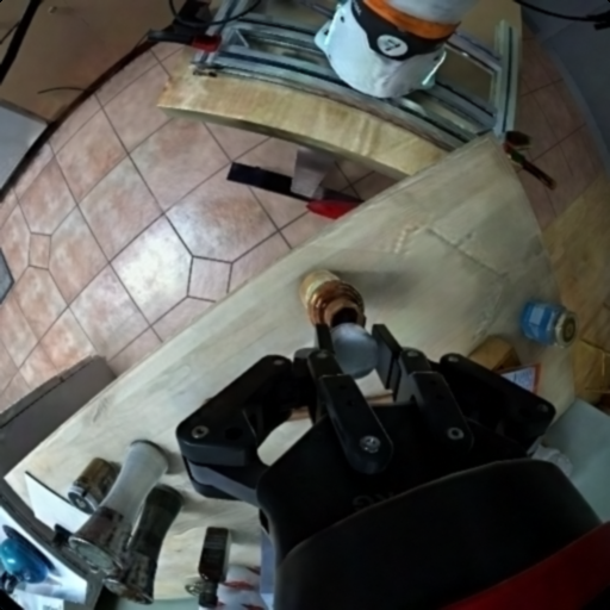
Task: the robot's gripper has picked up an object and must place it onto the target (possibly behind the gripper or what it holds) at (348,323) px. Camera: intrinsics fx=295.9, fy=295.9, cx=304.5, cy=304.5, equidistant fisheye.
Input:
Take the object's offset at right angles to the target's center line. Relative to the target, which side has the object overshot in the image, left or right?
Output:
Left

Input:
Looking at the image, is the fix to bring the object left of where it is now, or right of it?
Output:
The fix is to bring it right.

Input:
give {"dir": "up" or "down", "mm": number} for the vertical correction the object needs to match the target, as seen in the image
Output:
{"dir": "up", "mm": 12.0}

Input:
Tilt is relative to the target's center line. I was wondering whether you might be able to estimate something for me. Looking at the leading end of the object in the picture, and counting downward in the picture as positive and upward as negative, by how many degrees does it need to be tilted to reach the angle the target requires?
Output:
-6°
